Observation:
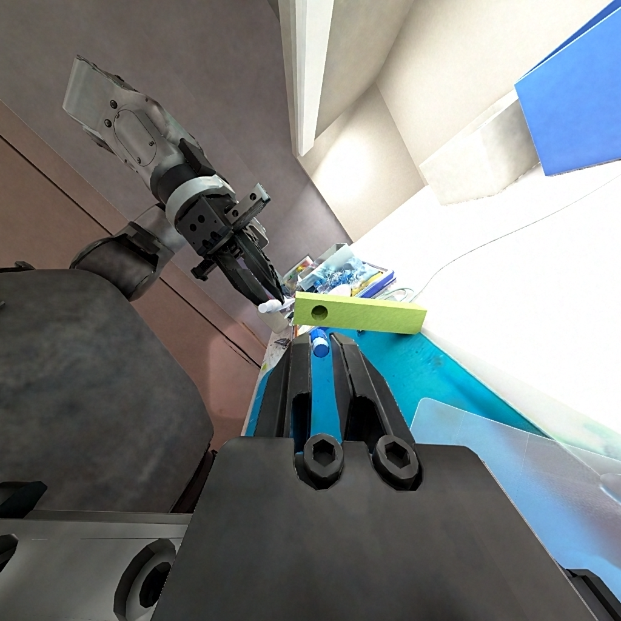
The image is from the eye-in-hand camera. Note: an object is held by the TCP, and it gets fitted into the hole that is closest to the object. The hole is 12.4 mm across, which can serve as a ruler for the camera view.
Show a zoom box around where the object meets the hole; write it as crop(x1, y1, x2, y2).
crop(260, 270, 360, 370)
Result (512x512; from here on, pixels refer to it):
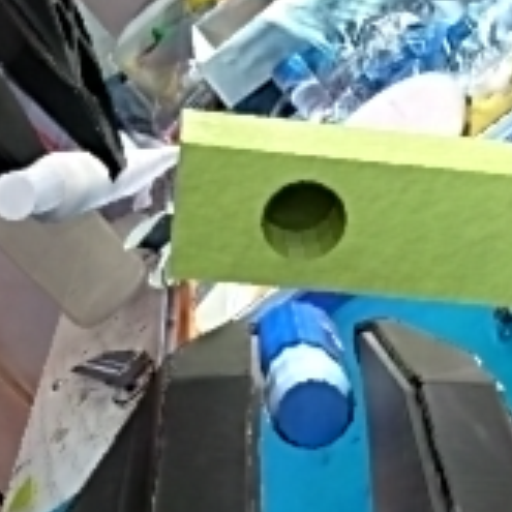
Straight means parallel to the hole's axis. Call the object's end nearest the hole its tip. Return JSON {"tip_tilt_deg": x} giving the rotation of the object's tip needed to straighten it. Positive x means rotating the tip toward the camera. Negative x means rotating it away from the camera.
{"tip_tilt_deg": 7}
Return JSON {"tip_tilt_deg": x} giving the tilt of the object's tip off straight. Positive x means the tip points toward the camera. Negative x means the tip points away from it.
{"tip_tilt_deg": -7}
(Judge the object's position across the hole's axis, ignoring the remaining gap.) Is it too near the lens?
No
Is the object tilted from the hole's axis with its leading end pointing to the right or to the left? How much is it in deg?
Left, 2°
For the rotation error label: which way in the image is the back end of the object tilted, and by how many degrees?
Right, 2°
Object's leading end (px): (293, 343)
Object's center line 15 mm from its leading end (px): (308, 395)
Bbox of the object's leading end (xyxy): [247, 300, 338, 385]
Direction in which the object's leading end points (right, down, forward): [-0.07, -0.23, 0.97]
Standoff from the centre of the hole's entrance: 28 mm
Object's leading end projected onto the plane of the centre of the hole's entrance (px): (275, 252)
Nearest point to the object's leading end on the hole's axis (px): (328, 306)
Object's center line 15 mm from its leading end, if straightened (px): (306, 411)
